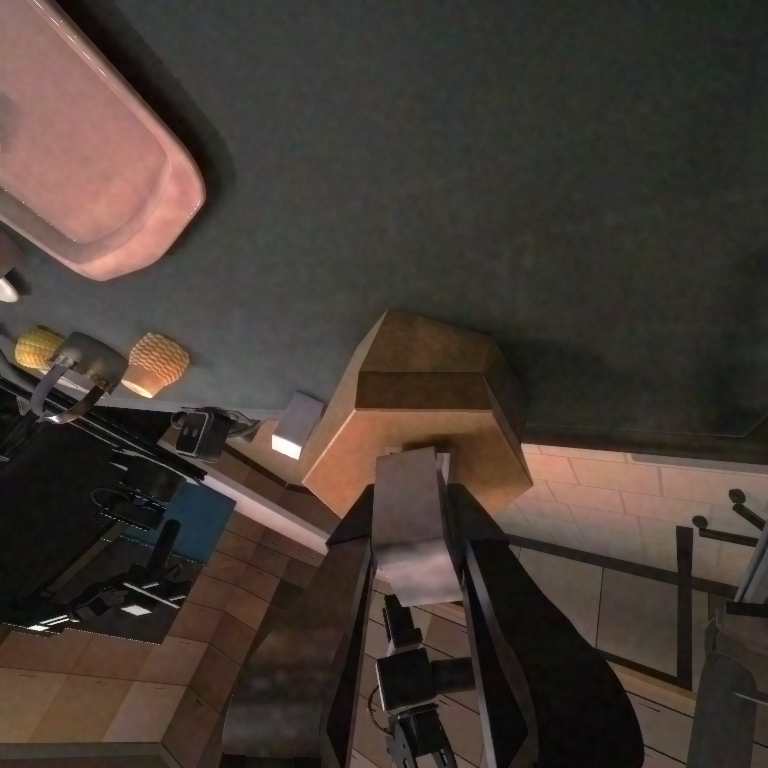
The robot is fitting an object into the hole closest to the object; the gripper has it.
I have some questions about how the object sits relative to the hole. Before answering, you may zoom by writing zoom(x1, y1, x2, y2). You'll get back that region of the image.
zoom(300, 400, 550, 650)
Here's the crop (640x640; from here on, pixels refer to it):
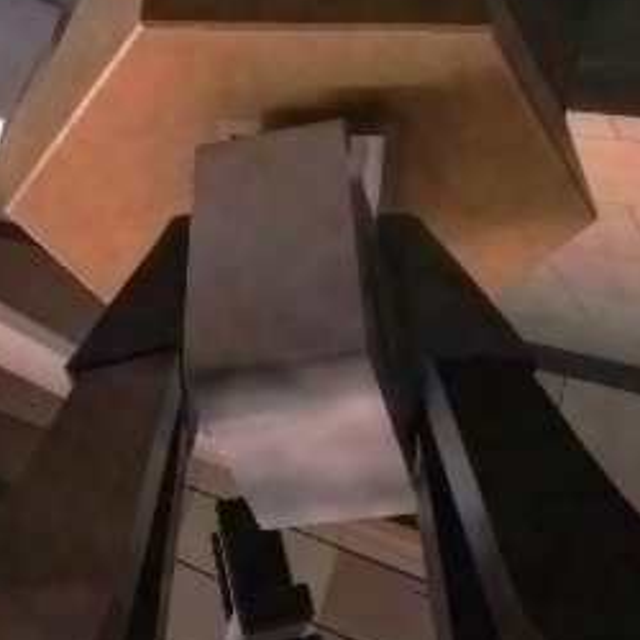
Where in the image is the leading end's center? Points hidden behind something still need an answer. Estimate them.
(298, 211)
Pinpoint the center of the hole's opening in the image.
(300, 217)
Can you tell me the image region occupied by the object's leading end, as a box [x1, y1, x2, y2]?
[195, 112, 391, 296]
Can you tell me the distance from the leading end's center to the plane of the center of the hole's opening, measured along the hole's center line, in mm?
5.3
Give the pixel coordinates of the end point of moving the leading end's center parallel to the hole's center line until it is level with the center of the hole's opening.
(296, 183)
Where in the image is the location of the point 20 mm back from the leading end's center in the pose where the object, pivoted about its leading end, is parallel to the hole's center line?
(305, 334)
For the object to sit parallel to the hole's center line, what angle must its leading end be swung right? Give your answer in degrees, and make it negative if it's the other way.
0
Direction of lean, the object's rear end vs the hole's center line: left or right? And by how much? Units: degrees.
0°
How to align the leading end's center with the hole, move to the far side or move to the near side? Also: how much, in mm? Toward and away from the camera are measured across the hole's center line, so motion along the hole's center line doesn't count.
8.4 mm to the far side
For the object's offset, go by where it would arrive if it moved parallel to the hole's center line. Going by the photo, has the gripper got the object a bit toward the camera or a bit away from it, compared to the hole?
A bit toward the camera, 8.4 mm.
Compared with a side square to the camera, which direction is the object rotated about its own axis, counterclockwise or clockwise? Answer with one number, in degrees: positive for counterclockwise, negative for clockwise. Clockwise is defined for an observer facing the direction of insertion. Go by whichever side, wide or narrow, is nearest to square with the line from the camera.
11
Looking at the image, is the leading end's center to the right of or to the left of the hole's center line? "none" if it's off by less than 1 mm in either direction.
none
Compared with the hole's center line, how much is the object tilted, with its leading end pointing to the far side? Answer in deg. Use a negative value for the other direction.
3
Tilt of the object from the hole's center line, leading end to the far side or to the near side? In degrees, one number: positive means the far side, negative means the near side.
3
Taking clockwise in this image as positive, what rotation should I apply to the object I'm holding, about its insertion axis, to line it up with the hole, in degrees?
+16°
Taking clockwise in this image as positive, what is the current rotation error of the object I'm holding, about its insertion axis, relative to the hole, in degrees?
-16°
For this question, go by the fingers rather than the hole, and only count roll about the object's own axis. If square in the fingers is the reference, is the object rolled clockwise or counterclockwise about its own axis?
counterclockwise
